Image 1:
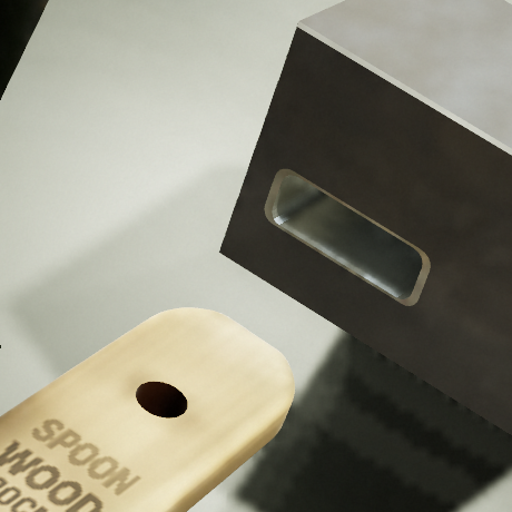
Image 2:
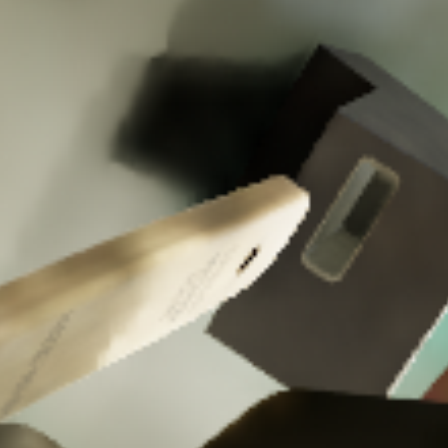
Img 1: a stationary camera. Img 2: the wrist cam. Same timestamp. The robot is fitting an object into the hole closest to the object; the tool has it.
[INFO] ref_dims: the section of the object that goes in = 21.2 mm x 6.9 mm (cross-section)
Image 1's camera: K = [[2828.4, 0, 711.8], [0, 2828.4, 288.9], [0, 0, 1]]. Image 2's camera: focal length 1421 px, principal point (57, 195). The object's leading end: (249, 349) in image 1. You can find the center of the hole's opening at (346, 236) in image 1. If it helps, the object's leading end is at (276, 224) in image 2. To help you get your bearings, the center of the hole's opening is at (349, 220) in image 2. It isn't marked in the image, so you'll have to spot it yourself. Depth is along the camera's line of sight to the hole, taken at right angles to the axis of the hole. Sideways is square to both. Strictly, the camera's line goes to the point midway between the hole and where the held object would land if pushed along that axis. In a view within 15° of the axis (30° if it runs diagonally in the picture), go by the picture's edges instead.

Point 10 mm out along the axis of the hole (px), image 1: (304, 261)
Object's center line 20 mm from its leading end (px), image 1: (155, 418)
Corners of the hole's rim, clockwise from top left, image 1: (286, 169), (426, 255), (407, 304), (268, 218)
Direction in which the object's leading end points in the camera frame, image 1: [0.41, -0.38, 0.83]
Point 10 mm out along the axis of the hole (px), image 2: (336, 231)
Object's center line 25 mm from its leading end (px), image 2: (221, 251)
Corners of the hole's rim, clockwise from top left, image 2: (362, 159), (399, 182), (337, 280), (302, 257)
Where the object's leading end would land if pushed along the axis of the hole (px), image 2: (306, 203)
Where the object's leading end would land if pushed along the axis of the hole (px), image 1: (337, 295)
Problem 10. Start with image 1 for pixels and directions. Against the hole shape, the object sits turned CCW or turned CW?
CW
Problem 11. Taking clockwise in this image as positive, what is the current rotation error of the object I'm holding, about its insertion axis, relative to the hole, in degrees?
+3°
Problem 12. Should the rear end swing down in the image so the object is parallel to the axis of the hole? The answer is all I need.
No
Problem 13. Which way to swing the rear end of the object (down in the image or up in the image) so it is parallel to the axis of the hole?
Up
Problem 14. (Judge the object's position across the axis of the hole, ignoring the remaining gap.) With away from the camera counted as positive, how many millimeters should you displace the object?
-6.2 mm
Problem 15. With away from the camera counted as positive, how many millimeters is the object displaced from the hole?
6.2 mm
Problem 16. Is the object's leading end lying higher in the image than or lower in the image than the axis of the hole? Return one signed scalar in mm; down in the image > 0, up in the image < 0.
5.8
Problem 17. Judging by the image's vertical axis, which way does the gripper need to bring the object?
Up
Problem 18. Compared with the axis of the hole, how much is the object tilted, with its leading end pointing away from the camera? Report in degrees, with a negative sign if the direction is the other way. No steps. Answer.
-2
